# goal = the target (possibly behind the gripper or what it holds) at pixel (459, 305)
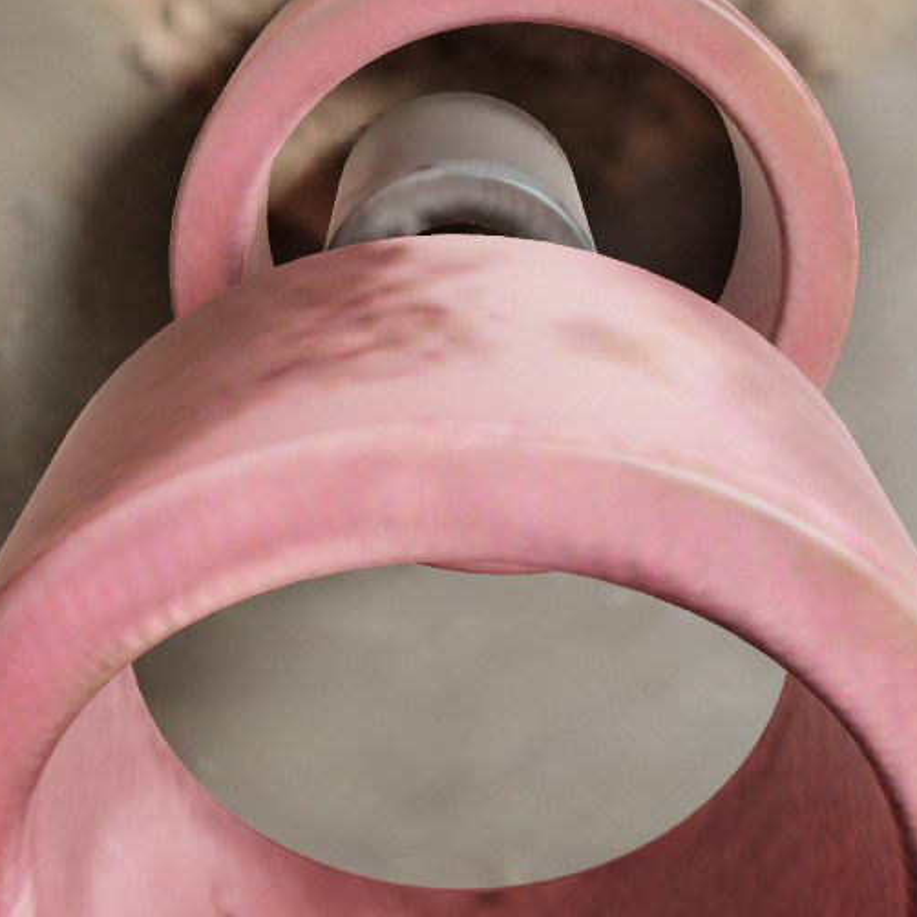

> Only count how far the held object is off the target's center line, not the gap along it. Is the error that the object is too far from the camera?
Yes
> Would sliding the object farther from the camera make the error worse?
Yes
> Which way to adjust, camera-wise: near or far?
Near.
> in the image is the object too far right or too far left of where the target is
too far left
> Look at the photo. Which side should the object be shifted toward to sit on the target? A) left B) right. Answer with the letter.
B
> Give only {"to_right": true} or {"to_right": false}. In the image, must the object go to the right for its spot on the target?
{"to_right": true}
